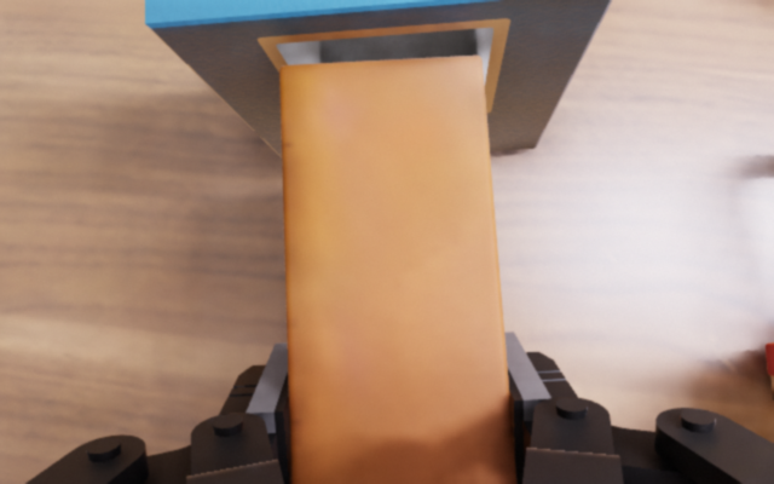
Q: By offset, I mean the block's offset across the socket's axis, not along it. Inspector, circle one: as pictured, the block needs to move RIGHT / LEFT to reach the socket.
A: Right
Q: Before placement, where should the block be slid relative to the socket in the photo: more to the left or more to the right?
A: It should be slid more to the right.
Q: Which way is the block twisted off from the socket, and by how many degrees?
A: Clockwise, 5°
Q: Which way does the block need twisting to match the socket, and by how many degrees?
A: Counterclockwise, 5°
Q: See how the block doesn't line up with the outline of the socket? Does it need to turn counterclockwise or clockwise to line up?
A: counterclockwise
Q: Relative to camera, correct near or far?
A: Near
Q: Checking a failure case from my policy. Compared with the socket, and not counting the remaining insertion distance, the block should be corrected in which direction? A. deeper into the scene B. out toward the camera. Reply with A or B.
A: B
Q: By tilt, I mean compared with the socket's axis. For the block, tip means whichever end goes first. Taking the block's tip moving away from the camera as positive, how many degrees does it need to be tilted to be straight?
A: -3°
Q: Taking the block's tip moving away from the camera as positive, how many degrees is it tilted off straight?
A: 3°
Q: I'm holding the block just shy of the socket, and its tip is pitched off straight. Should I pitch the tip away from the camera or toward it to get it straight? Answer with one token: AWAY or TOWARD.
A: TOWARD
